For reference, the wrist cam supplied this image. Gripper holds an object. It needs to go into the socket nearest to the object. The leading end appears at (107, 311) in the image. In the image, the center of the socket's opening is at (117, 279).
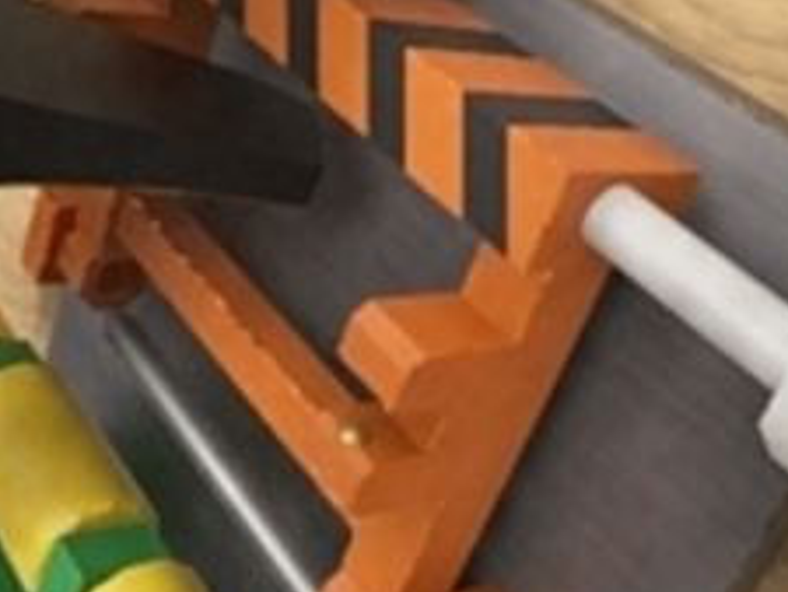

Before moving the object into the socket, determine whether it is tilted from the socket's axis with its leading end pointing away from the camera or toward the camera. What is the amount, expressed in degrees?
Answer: toward, 6°
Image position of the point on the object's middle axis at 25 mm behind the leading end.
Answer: (183, 415)
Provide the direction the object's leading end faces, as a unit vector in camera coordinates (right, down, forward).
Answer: [-0.57, -0.61, 0.55]
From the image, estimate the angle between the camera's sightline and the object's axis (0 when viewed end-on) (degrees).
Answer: 51°
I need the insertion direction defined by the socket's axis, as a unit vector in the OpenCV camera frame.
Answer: [-0.55, -0.54, 0.63]
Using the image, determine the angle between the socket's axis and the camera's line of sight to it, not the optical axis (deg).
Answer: 44°
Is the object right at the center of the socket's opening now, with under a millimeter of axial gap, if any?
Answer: no
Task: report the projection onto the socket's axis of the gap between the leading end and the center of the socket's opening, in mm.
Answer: 4.9 mm
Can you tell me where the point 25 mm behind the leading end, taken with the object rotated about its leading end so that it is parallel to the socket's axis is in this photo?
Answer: (178, 406)
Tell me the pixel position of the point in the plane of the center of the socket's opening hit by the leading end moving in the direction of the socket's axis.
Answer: (95, 294)
